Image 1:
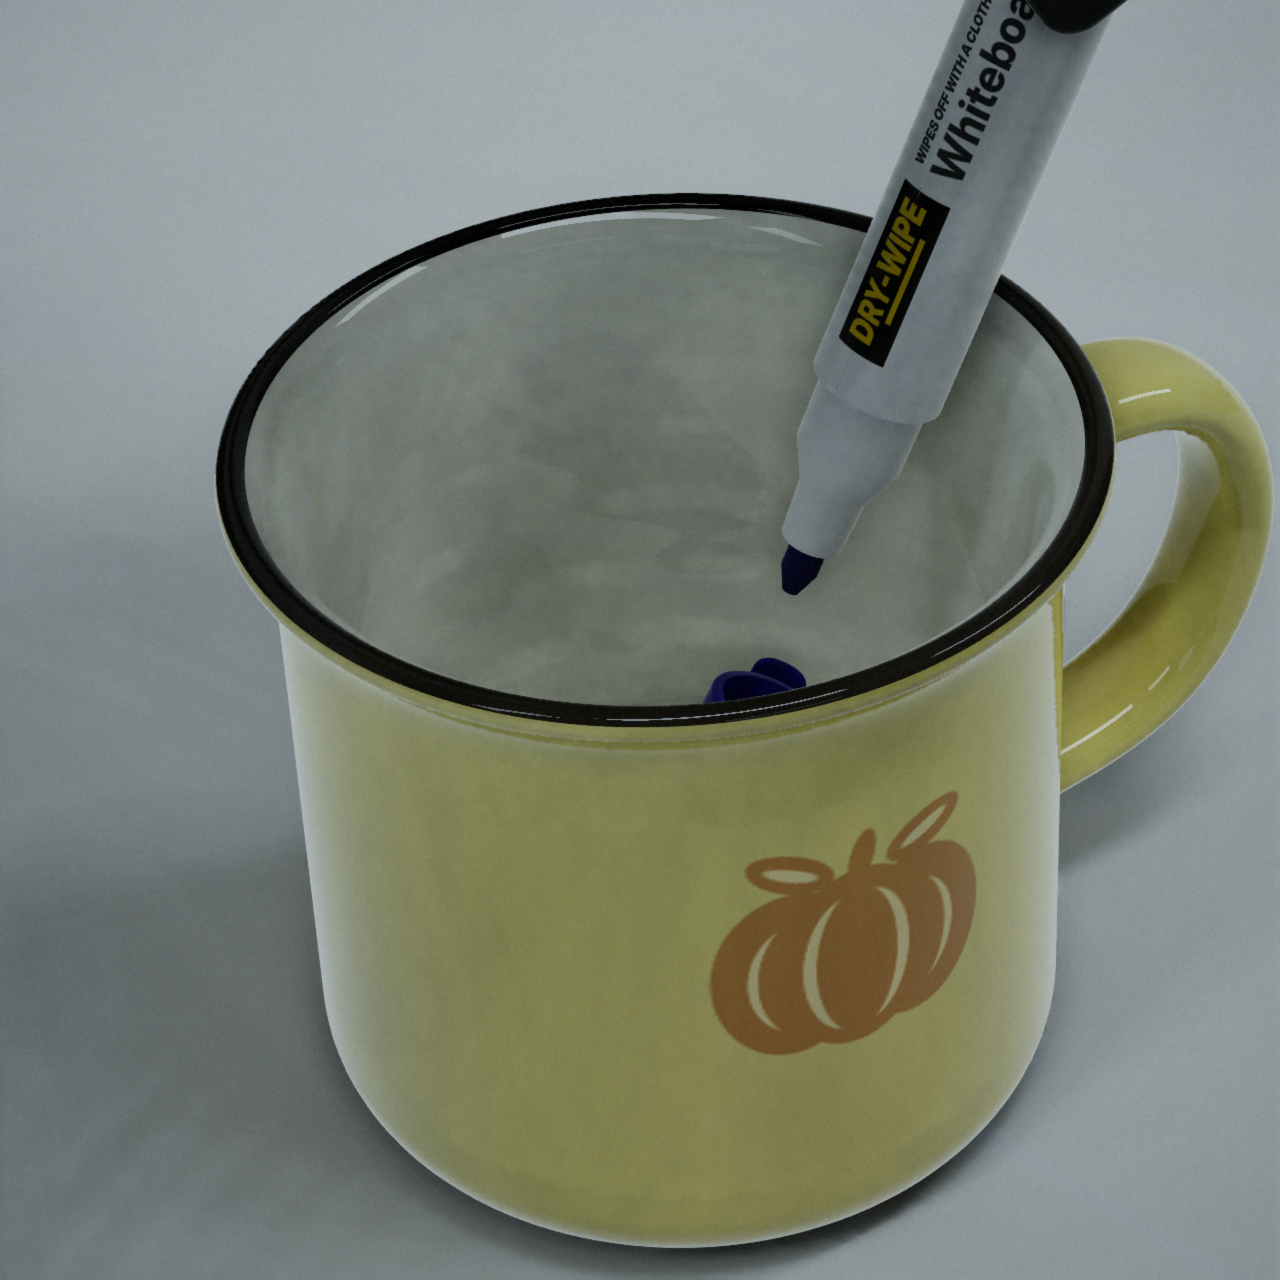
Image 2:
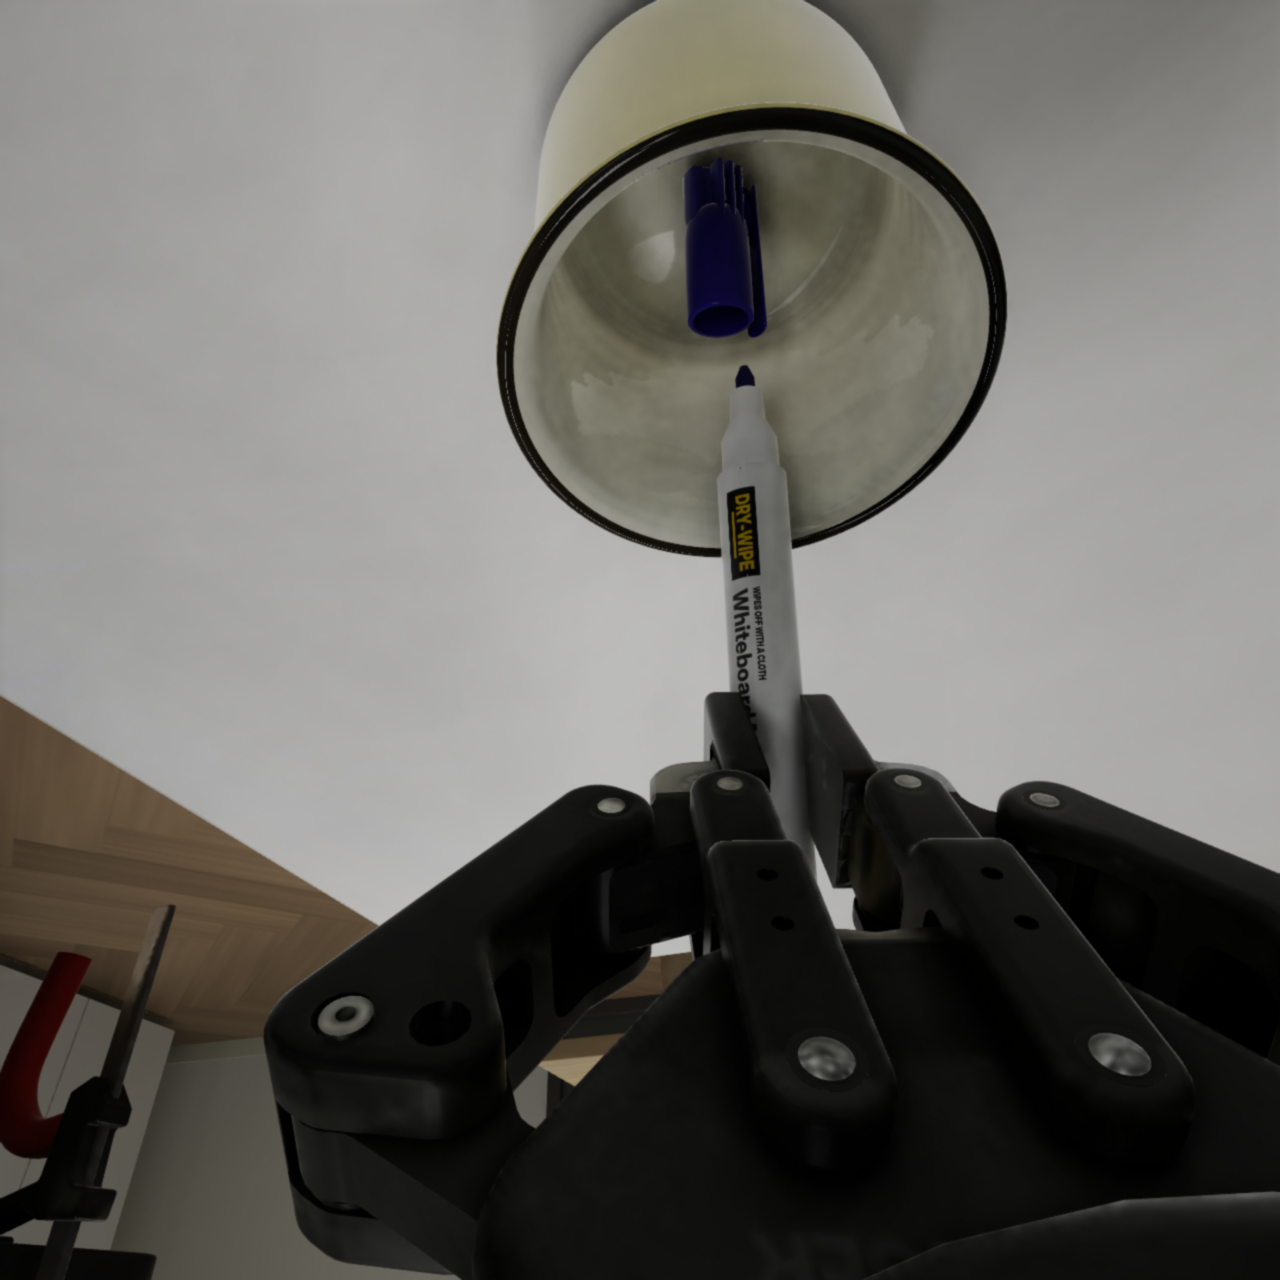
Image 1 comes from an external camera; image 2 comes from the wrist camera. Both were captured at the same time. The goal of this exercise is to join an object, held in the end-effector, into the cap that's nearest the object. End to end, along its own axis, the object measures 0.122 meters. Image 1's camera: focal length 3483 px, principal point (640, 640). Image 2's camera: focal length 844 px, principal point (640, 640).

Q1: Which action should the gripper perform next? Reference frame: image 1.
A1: Tilt the object's rear end 5° right and 4° away from the camera, pivoting on its leading end. Move the object 0.0051 m right. Then slide it straight in.
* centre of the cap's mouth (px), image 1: (774, 710)
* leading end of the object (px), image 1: (788, 593)
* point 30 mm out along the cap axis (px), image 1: (891, 501)
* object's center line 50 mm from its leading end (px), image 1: (948, 217)
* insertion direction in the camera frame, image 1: [-0.42, 0.79, 0.44]
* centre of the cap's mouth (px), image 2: (720, 320)
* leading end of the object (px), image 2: (743, 365)
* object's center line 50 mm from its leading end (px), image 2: (757, 569)
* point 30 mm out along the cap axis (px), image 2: (727, 441)
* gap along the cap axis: 0.0131 m
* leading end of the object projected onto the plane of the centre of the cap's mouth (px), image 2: (740, 313)
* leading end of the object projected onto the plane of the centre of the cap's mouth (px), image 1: (739, 683)
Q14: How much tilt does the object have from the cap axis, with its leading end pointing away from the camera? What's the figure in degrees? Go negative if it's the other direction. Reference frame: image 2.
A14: 7
